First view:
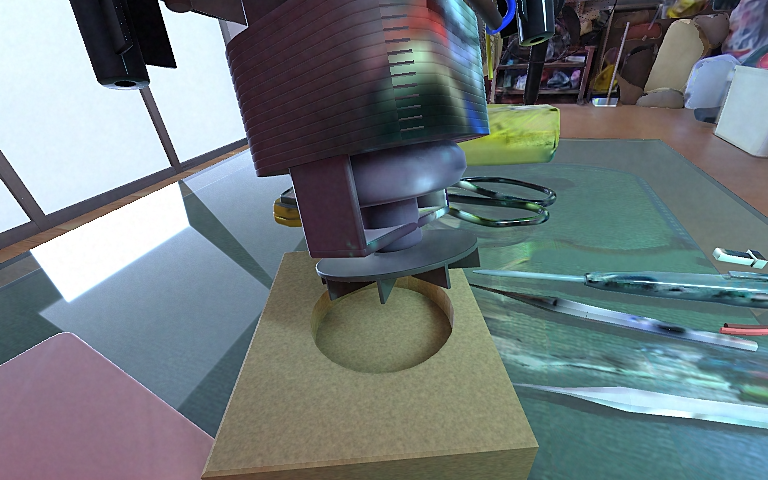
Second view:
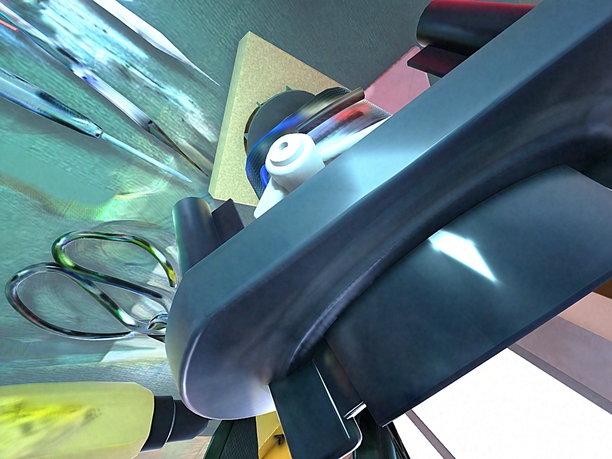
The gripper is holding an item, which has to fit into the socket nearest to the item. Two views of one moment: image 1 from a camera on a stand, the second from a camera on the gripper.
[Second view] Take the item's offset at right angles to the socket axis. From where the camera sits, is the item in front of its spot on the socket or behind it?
in front
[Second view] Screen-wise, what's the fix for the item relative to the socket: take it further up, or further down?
Take it further down on the screen.
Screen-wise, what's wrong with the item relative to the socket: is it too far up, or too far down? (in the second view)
It's too far up on the screen.
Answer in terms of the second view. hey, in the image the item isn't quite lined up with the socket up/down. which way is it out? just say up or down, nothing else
up
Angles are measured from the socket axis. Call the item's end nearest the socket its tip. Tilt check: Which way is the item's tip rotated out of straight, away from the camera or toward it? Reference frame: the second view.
The tip is rotated 2° toward the camera.
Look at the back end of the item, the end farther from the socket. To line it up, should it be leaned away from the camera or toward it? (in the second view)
Toward it
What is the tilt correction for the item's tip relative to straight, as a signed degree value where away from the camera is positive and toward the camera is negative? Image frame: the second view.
+2°
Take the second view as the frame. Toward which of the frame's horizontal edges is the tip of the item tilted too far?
Toward the top edge
